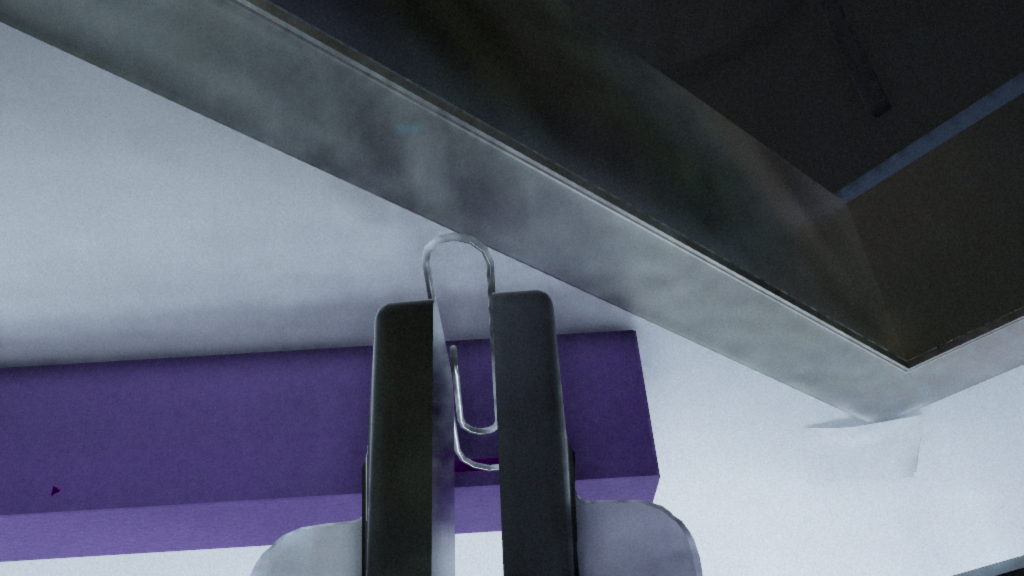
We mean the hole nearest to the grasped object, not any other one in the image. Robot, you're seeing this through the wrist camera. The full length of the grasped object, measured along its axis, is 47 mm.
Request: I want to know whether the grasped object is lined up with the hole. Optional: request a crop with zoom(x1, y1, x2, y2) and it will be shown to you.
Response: zoom(330, 290, 600, 560)
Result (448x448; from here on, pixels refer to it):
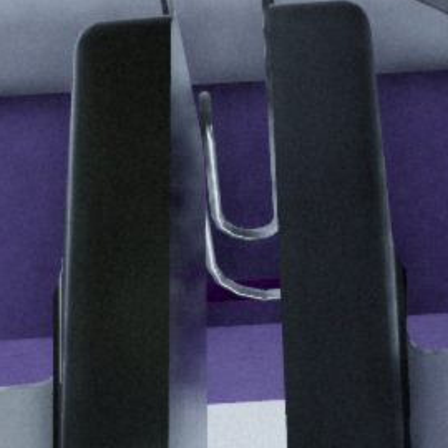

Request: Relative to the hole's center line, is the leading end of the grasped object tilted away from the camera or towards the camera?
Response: towards

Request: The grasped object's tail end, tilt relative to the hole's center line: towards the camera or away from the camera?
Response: away

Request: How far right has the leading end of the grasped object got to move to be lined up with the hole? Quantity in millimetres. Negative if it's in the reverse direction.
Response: -2

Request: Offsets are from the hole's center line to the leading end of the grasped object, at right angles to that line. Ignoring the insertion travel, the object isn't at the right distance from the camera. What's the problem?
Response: It's too close to the camera.

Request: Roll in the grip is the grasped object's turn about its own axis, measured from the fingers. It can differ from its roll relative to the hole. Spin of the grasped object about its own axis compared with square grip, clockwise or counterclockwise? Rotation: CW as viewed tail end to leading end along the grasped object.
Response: clockwise

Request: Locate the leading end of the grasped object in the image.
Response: (263,298)

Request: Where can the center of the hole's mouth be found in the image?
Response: (239,290)

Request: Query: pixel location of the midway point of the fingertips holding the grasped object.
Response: (235,82)

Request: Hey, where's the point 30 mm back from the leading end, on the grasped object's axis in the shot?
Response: (240,75)

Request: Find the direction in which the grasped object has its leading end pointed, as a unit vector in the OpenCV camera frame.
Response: [0.04, 0.73, 0.68]

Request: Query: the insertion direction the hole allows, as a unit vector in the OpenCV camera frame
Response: [0.03, 0.58, 0.81]

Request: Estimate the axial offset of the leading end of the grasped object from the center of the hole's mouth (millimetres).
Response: 1 mm

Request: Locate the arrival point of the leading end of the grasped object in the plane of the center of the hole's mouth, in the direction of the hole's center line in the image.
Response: (264,302)

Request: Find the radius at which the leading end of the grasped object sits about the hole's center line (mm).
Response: 3 mm
